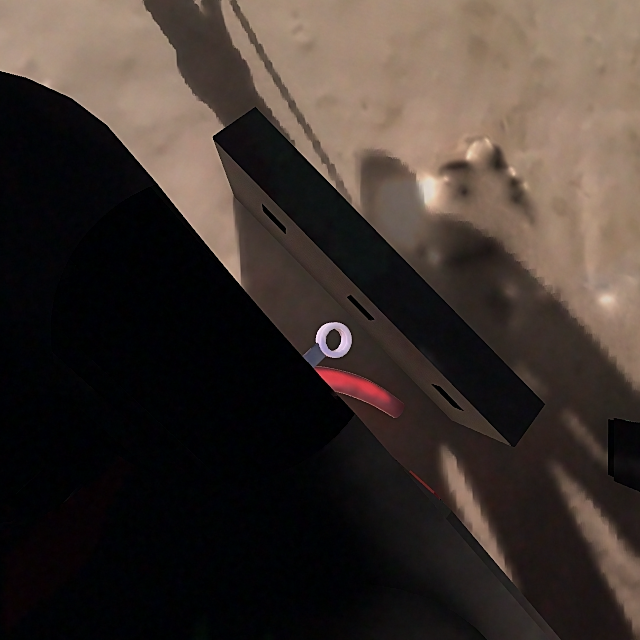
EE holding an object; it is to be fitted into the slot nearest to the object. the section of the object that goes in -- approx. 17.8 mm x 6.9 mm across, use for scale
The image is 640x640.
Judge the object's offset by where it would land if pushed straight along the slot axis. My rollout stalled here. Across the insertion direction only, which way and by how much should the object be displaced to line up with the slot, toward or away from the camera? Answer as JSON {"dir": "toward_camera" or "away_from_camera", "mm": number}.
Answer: {"dir": "away_from_camera", "mm": 2.7}
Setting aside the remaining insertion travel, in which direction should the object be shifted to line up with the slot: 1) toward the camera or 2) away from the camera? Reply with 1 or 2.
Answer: 2
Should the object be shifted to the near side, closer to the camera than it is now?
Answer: No
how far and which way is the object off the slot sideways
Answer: 2.0 mm right
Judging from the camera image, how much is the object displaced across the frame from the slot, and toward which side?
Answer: 2.0 mm toward the right
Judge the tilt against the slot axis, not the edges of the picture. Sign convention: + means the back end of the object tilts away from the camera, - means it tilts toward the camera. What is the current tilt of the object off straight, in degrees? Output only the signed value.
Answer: -4.2
